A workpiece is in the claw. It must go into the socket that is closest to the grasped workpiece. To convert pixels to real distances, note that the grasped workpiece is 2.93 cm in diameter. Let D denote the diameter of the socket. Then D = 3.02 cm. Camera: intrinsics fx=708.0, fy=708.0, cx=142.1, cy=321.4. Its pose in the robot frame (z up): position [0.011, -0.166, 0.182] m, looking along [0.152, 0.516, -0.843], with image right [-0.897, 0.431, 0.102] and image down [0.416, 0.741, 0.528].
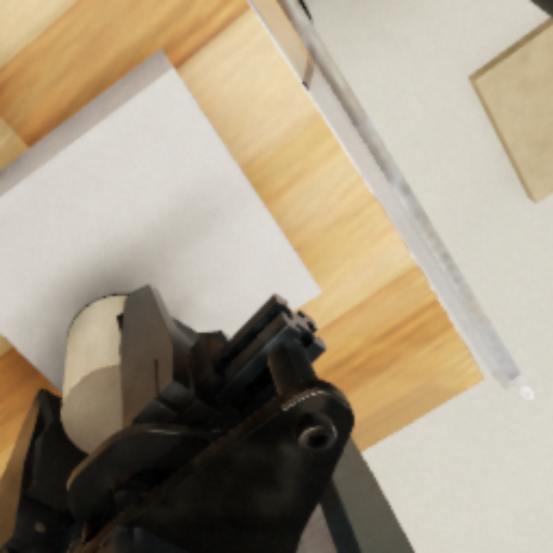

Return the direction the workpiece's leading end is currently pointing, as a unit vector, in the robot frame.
[-0.05, 0.03, -1.00]

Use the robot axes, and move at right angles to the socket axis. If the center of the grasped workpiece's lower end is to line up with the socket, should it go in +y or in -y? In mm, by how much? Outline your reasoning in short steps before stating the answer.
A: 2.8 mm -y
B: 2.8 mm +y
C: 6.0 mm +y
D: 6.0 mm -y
Move right ≈ -0.3 mm, along [-0.94, 0.34, 0.00]
Move away from the camera ≈ 3.1 mm, along [0.34, 0.94, 0.00]
y: -0.3 × 0.34 + 3.1 × 0.94 = 2.8 mm
So: B

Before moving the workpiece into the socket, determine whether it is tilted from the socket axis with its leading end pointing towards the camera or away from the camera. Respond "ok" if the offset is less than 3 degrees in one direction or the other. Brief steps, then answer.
If it were straight, the workpiece would be seen about 34° from end-on
It's seen about 33° from end-on
Its back end leans 34 - 33 = 1° towards the camera, so its leading end points away from the camera
So: ok

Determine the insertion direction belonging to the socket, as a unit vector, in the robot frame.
[0.00, 0.00, -1.00]

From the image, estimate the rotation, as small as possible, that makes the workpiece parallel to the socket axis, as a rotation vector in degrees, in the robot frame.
[-2, -3, 0]

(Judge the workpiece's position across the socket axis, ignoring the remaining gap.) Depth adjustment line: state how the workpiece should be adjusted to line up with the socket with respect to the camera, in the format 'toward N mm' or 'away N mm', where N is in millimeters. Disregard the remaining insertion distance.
away 3.1 mm

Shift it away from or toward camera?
Away

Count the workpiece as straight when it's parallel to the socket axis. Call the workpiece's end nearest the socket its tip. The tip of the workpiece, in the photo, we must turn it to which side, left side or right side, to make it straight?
left

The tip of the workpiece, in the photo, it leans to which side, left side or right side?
right
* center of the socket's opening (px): (122, 341)
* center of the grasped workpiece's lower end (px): (123, 343)
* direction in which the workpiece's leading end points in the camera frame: [-0.04, -0.52, 0.85]
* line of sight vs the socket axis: 34 degrees
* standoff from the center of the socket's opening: 5.6 mm
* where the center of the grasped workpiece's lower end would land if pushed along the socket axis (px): (121, 331)
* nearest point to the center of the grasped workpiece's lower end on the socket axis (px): (123, 352)
